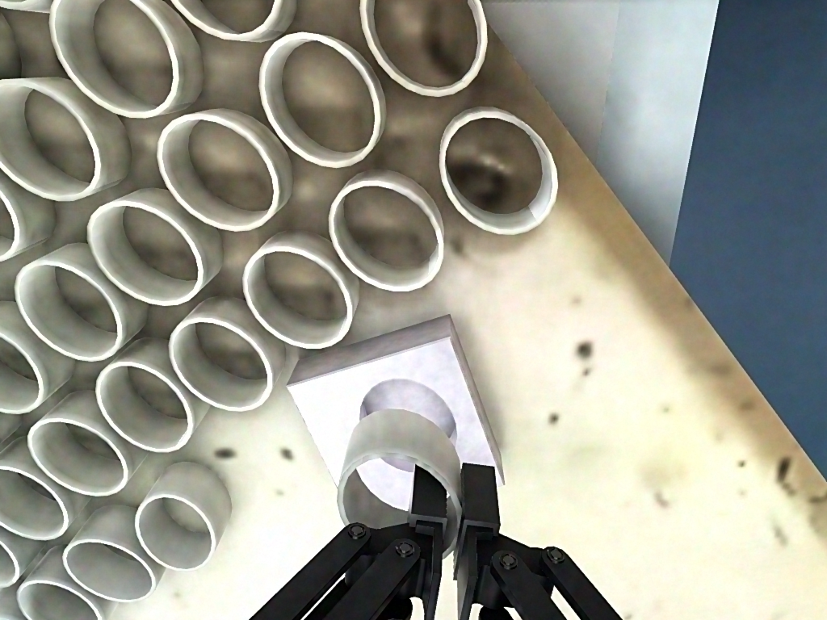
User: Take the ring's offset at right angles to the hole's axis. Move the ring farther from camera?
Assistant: Yes

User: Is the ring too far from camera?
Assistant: No

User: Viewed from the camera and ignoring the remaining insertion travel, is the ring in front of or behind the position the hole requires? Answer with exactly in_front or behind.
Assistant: in_front
